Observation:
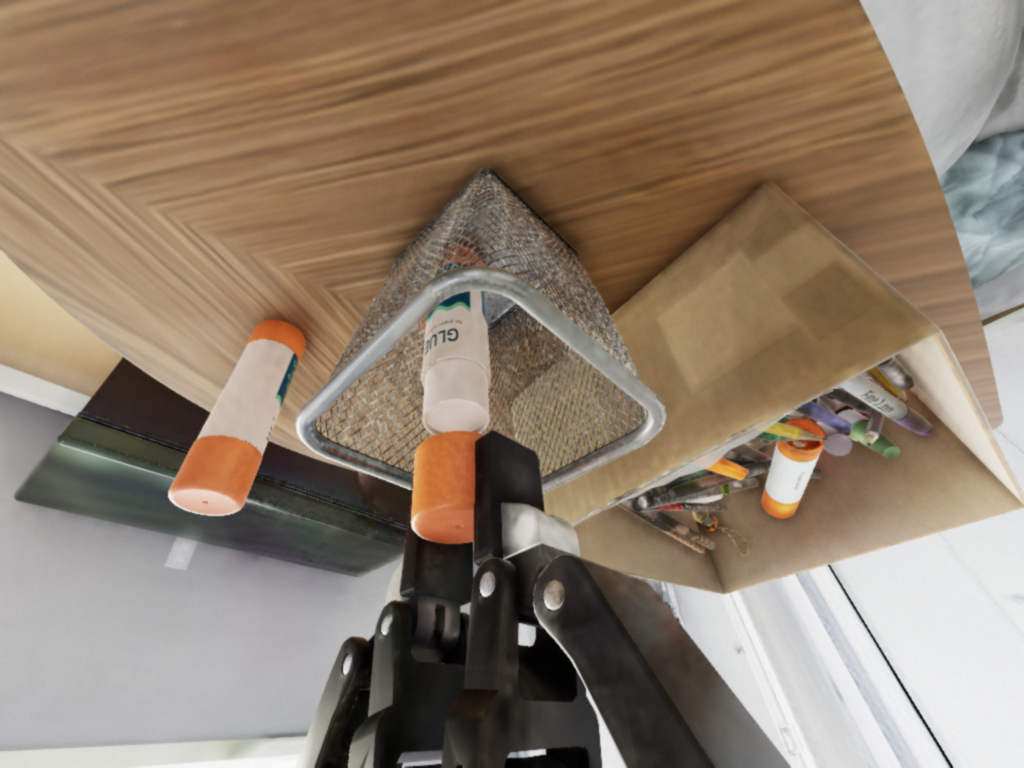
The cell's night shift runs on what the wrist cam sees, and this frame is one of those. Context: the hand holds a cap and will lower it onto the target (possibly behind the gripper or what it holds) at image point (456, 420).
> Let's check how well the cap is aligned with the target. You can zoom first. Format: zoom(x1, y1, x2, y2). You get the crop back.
zoom(340, 320, 580, 560)
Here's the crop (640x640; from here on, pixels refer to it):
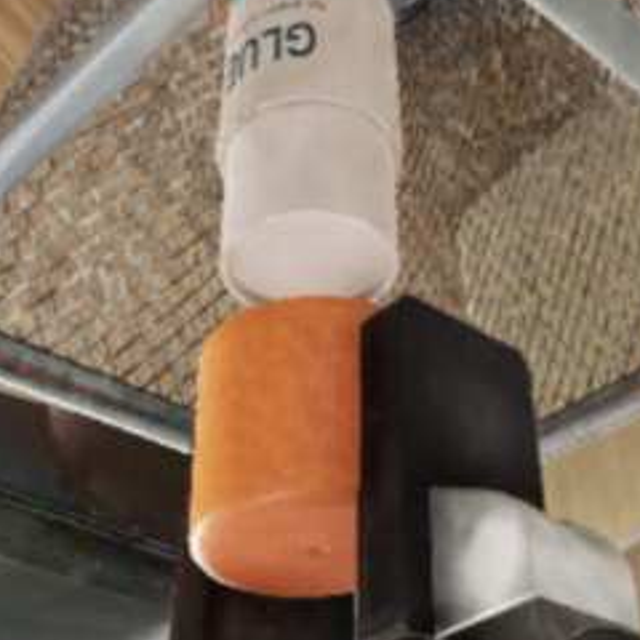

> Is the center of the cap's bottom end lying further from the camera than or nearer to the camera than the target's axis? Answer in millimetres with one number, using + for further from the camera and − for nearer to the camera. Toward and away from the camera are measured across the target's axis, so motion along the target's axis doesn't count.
-2.2

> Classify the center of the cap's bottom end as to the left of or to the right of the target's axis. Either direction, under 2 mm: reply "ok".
ok

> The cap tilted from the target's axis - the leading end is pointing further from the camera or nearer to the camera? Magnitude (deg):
nearer, 1°

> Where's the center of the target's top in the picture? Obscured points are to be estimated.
(309, 269)

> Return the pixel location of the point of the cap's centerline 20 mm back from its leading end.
(316, 513)

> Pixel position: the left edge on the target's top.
(218, 269)

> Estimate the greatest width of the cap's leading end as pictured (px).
227 px

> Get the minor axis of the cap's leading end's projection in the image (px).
122 px

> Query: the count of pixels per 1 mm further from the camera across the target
4.5

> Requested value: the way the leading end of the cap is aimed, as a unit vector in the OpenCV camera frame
[-0.09, -0.74, 0.66]

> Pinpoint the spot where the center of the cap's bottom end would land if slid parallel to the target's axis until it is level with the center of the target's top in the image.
(316, 259)
